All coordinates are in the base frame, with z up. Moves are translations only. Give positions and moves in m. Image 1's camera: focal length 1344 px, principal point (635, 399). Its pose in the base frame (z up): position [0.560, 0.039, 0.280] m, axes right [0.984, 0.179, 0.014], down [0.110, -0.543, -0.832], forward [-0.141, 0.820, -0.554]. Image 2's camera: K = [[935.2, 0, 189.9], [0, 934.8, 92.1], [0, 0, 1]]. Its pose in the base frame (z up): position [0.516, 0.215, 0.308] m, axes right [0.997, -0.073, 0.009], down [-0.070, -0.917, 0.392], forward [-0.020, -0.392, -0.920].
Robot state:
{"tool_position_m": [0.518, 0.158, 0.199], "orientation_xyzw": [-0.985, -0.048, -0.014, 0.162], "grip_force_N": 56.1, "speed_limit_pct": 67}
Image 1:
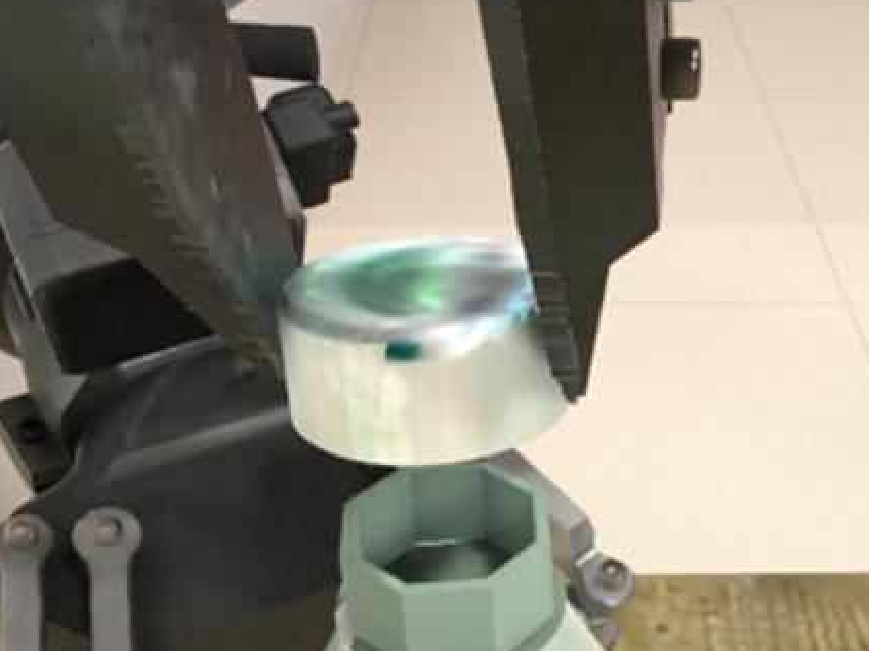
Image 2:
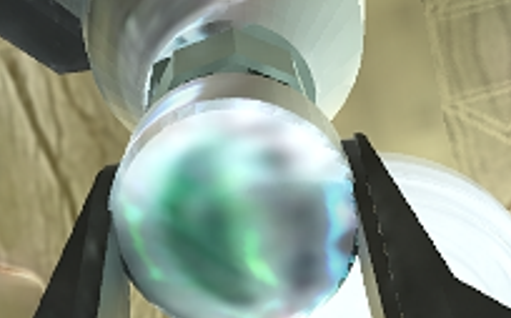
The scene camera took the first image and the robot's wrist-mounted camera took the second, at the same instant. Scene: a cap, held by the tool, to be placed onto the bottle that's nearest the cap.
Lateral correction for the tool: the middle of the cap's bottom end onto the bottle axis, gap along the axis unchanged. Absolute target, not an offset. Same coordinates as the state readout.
[0.519, 0.157, 0.199]

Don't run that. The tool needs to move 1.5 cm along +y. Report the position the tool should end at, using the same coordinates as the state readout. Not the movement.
[0.518, 0.173, 0.199]

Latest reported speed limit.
67%
